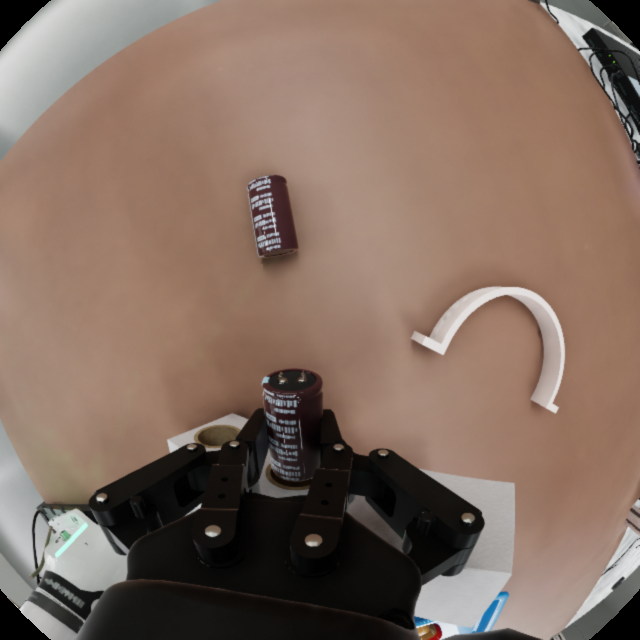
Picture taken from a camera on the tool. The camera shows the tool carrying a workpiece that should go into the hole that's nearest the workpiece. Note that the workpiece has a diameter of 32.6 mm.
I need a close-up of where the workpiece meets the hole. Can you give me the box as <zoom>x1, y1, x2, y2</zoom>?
<zoom>180, 350, 390, 560</zoom>
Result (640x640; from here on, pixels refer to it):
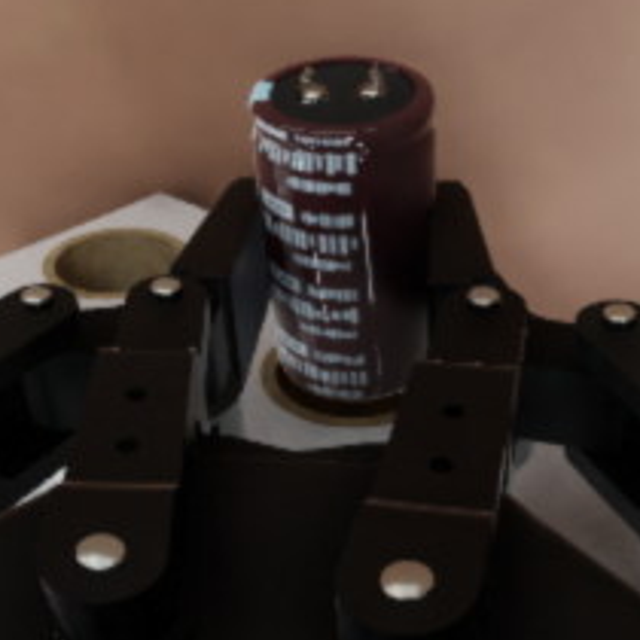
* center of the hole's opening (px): (356, 368)
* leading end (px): (356, 349)
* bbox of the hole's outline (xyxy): [275, 326, 438, 417]
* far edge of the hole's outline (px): (354, 325)
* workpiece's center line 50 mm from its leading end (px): (344, 143)
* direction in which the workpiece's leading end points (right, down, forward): [0.01, 0.97, 0.24]
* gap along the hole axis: 5.2 mm
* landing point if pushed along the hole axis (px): (357, 368)
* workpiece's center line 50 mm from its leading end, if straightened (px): (346, 127)

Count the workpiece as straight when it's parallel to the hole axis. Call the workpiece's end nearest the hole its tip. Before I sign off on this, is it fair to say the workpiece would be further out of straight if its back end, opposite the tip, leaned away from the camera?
No

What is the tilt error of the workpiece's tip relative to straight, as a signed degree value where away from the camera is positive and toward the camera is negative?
+8°

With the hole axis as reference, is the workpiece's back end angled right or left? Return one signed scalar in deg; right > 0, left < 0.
-1
